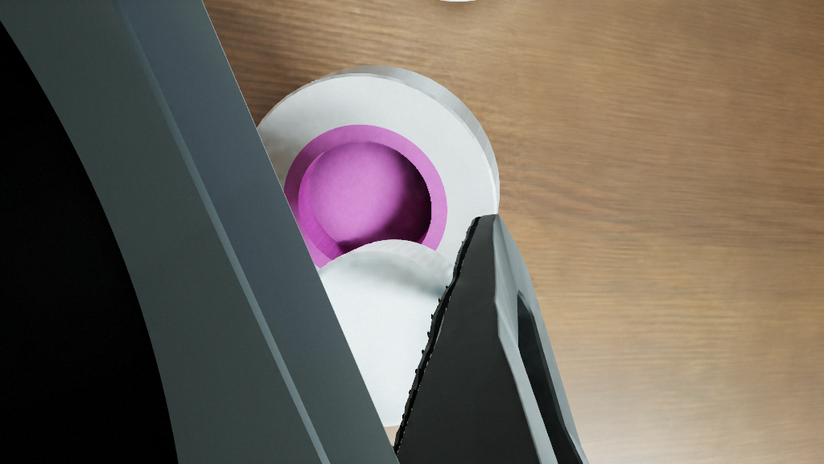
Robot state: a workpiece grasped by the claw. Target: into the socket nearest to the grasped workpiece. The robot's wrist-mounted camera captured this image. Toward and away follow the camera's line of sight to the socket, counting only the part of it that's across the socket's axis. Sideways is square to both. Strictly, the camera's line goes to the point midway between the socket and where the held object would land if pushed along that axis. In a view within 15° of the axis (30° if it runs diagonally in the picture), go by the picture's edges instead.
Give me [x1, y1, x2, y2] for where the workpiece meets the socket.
[240, 14, 690, 464]
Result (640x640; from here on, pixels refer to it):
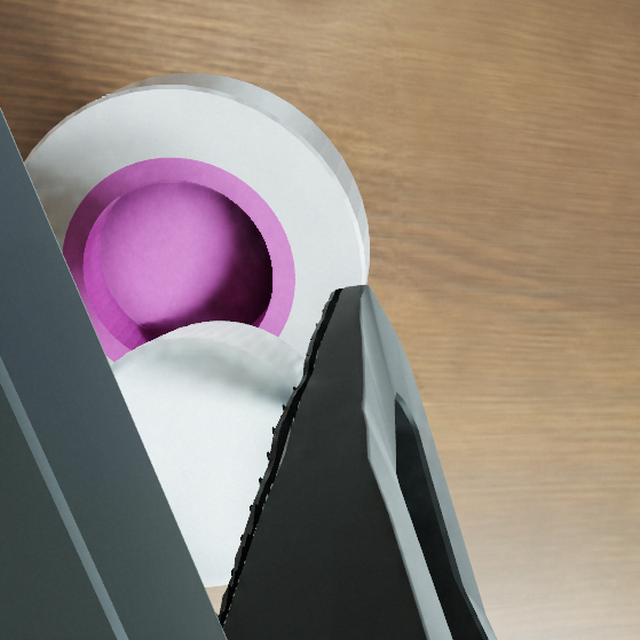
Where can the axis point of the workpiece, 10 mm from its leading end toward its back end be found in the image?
(202, 453)
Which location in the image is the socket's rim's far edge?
(136, 353)
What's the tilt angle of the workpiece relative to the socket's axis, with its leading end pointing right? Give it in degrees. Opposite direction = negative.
10
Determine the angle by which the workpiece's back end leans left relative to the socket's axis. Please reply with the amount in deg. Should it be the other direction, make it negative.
10
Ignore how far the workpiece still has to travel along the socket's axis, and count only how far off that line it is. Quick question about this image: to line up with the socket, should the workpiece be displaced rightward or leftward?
It should be displaced leftward.
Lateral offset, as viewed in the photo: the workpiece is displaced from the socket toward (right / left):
Right
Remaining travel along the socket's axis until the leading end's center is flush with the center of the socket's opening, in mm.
35.1 mm
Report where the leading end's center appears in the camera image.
(222, 435)
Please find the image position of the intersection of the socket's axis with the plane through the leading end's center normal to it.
(118, 357)
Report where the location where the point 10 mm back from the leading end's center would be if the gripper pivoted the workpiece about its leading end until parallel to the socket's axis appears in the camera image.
(208, 471)
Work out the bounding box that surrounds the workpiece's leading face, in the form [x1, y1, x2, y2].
[113, 320, 337, 548]
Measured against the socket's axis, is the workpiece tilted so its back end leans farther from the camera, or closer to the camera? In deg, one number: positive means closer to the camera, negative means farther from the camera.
10
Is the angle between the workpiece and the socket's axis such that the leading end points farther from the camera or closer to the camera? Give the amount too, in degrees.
10° farther
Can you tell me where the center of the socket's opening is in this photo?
(176, 275)
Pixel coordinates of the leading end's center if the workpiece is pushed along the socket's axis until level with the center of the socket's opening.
(260, 339)
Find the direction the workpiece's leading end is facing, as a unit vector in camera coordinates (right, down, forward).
[0.22, -0.10, 0.97]
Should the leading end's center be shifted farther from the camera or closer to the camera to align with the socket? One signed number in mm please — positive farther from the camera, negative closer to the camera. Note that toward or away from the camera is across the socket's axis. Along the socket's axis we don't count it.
-2.8
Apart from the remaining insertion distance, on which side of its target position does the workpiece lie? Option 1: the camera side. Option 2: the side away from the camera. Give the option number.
2
